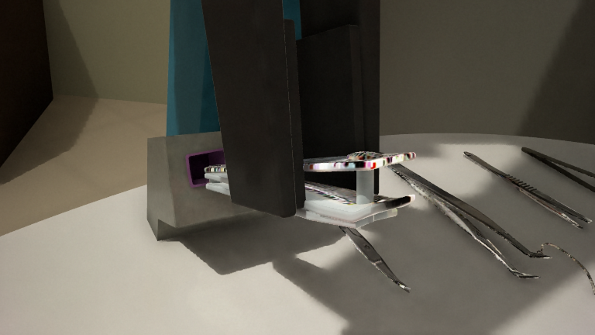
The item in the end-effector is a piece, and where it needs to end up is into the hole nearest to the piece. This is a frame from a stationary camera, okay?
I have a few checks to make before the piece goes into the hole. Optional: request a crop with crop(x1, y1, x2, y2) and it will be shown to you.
crop(160, 130, 260, 230)
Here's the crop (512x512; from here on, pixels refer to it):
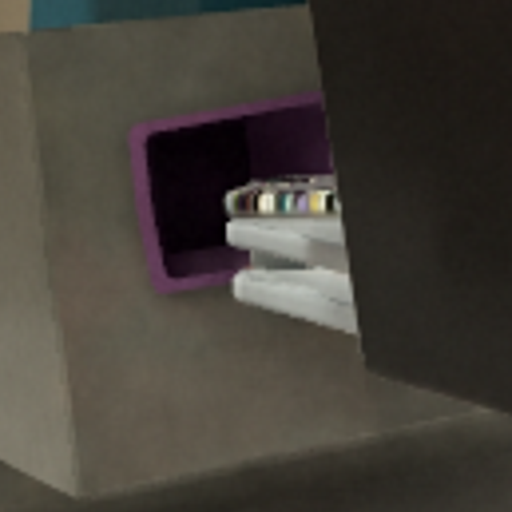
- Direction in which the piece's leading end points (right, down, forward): [-0.62, -0.03, 0.78]
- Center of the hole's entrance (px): x=245, y=189
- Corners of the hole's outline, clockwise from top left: x=141, y=123, x=327, y=101, x=344, y=252, x=161, y=281
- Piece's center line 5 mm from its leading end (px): x=300, y=236
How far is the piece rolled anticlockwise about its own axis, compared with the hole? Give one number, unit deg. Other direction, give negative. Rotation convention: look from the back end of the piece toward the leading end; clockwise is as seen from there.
-2.6
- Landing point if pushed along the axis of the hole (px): x=250, y=230
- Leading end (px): x=265, y=232
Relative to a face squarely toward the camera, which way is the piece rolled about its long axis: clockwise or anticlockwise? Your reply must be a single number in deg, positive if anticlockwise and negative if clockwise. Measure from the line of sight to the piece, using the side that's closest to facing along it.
11.3
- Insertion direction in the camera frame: [-0.54, -0.03, 0.84]
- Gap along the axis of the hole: 3 mm
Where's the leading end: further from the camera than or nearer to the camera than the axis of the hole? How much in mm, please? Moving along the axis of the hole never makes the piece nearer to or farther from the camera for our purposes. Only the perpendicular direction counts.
Further, 1 mm
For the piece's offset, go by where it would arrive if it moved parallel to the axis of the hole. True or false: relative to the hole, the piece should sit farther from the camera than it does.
False
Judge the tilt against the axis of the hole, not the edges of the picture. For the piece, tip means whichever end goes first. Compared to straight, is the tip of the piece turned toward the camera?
Yes
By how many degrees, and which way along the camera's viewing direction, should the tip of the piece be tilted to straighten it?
5.7° away from the camera
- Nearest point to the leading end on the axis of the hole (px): x=260, y=190
